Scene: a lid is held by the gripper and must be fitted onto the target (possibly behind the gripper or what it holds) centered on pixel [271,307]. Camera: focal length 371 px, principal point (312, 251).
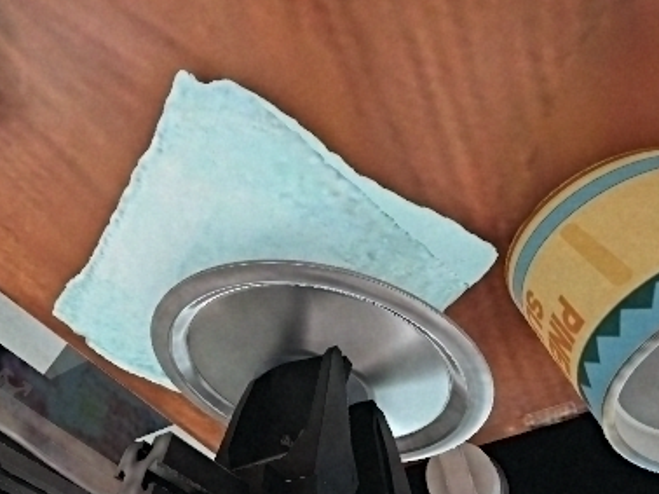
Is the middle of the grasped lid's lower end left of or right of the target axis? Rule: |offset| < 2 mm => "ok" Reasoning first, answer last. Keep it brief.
Leading end at (312, 377), target at (271, 307)
Gap along the axis ≈ 18.8 mm
Pushed straight on, it lands at (312, 333)
Its miss has a component of 43.4 px right
Scale that way ≈ 2.92 px/mm
Offset = 43.4 / 2.92 = 14.9 mm
So: right

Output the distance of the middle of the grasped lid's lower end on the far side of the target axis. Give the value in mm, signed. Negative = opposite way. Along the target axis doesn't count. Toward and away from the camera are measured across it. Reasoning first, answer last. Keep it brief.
Leading end at (312, 377), target at (271, 307)
Gap along the axis ≈ 18.8 mm
Pushed straight on, it lands at (312, 333)
Its miss has a component of 23.1 px away from the camera
Scale that way ≈ 2.17 px/mm
Offset = 23.1 / 2.17 = 10.6 mm
So: 10.6

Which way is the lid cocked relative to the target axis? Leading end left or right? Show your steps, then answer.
Leading end at (312, 377)
10 mm back along its center line: (305, 408)
If it were straight, that would be at (311, 406)
The difference has a component of 6.0 px left
At about 3.48 px/mm, that's 6.0 / 3.48 = 1.7 mm
Its back end leans asin(1.7 / 10) = 10° that way, so its leading end points right
So: right

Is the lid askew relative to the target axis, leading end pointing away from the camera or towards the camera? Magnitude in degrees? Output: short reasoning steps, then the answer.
If it were straight, the lid would be seen about 51° from end-on
It's seen about 60° from end-on
Its back end leans 60 - 51 = 9° away from the camera, so its leading end points towards the camera
So: towards, 9°
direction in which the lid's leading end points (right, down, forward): [0.20, -0.63, 0.75]
